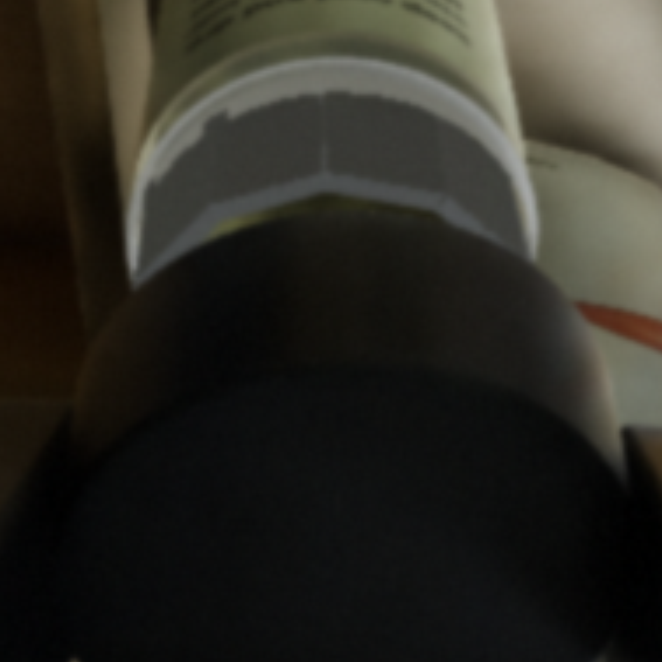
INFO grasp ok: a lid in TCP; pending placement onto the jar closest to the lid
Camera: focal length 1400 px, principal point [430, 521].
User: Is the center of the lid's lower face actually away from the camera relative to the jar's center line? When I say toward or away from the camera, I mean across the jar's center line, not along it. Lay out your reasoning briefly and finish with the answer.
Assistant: Leading end at [344, 440], jar at [340, 363]
Gap along the axis ≈ 16.9 mm
Pushed straight on, it lands at [341, 329]
Its miss has a component of 33.9 px toward the camera
Scale that way ≈ 7.83 px/mm
Offset = 33.9 / 7.83 = 4.3 mm
=> no

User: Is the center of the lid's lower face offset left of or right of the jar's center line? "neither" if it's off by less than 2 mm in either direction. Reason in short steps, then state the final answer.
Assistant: Leading end at [344, 440], jar at [340, 363]
Gap along the axis ≈ 16.9 mm
Pushed straight on, it lands at [341, 329]
Its miss has a component of 2.2 px right
Scale that way ≈ 9.82 px/mm
Offset = 2.2 / 9.82 = 0.2 mm
=> neither

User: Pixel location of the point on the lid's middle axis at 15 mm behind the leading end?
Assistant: [347, 557]

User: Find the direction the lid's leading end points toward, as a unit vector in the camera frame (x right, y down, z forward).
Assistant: [-0.06, -0.70, 0.71]
